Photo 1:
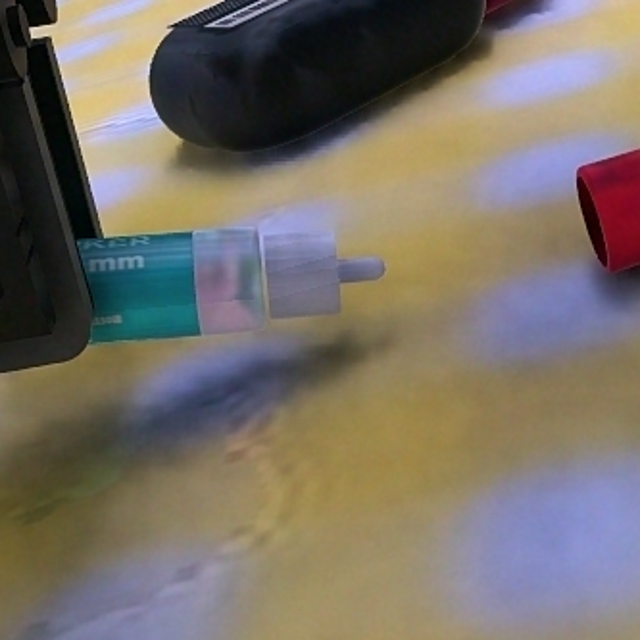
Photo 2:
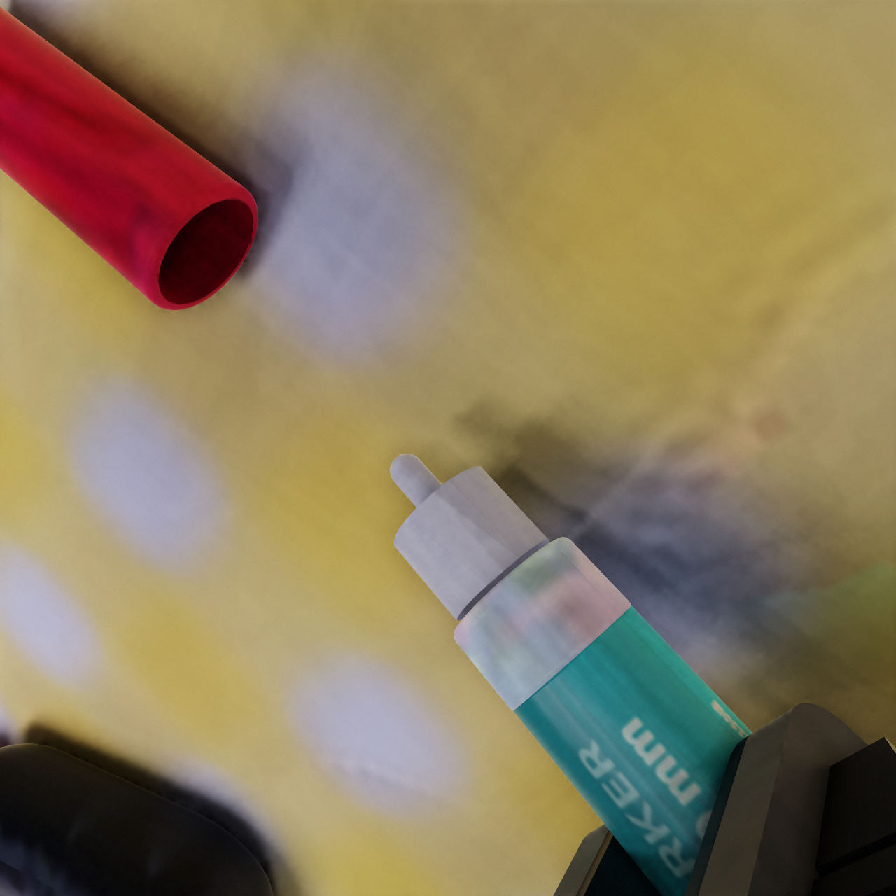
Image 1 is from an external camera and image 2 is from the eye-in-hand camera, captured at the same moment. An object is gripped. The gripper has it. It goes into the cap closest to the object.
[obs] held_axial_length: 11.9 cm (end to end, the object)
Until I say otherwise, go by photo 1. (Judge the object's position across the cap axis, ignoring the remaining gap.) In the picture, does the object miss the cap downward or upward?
It misses upward in the picture.
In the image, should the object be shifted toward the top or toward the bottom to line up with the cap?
Toward the bottom
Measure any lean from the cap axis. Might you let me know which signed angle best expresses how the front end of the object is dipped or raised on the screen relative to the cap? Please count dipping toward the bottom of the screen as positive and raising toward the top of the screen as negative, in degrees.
+13°
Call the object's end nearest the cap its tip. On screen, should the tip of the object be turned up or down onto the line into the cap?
up
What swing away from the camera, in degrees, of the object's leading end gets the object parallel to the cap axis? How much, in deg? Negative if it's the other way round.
-5
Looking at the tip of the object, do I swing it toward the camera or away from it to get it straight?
Toward
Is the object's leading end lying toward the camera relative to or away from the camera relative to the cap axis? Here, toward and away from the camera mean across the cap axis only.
away
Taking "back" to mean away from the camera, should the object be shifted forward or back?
forward
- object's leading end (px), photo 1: (385, 267)
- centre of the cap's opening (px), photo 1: (592, 221)
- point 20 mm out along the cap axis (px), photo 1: (461, 264)
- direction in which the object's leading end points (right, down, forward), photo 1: [0.99, -0.09, 0.12]
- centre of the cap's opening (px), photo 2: (207, 252)
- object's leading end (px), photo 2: (396, 458)
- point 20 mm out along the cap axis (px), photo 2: (344, 363)
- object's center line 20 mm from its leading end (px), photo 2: (521, 599)
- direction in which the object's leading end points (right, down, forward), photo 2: [-0.65, -0.70, 0.30]
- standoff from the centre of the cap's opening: 30.6 mm
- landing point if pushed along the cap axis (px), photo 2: (188, 289)
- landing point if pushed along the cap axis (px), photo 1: (583, 203)
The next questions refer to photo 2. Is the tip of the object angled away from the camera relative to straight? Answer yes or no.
yes
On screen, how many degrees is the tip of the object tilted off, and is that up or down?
9°, up
